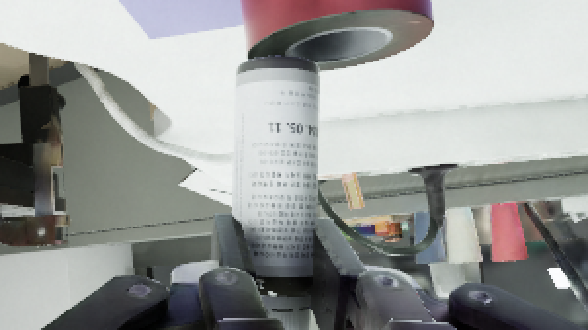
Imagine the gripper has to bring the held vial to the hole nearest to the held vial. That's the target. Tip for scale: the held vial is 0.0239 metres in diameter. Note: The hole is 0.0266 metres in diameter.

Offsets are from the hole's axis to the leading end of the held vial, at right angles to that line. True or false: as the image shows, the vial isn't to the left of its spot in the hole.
False

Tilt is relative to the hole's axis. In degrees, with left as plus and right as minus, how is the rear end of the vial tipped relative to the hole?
+7.1°

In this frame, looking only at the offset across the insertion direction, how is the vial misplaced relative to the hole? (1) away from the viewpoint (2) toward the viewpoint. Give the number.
2

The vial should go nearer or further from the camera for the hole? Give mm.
Further, 4 mm.

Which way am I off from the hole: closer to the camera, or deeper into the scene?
Closer to the camera.
